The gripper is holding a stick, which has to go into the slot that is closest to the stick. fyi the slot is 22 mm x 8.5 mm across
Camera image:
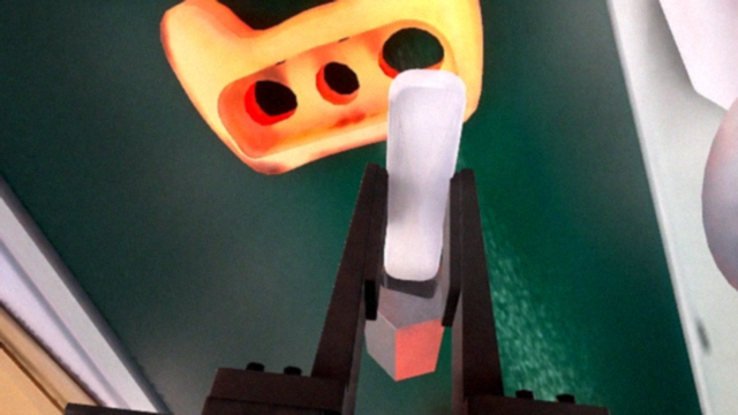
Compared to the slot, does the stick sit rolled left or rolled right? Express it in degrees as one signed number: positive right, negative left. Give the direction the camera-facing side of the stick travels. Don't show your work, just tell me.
11
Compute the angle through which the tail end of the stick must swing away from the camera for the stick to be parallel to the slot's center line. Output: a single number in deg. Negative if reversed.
-7
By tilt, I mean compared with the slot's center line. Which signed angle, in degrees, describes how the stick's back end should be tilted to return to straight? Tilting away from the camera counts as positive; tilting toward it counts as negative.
-7°
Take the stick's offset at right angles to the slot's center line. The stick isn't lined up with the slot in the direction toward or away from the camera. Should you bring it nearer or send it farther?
Nearer
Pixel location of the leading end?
[410, 275]
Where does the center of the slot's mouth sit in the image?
[408, 283]
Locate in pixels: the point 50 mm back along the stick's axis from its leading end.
[419, 181]
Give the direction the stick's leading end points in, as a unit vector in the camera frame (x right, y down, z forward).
[0.01, 0.69, 0.73]
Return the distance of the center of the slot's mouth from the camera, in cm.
18.8 cm
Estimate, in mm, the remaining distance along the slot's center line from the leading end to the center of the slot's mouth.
2 mm
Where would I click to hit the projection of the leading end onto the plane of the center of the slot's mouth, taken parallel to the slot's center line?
[410, 278]
